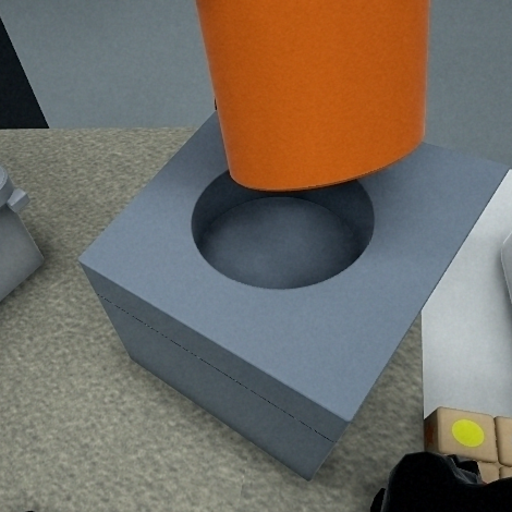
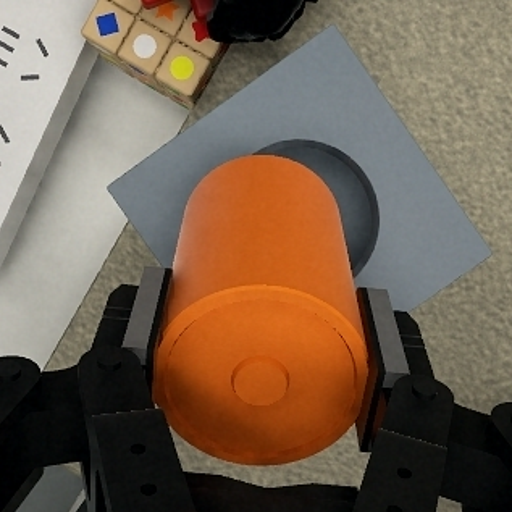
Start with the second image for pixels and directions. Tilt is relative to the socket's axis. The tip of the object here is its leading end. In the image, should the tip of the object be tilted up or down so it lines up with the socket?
down
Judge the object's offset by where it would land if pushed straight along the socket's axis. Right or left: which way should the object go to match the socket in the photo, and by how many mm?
Right, 12.0 mm
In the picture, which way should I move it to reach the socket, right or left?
right
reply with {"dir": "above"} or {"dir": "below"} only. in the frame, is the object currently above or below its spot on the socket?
{"dir": "below"}
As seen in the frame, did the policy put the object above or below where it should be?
Below
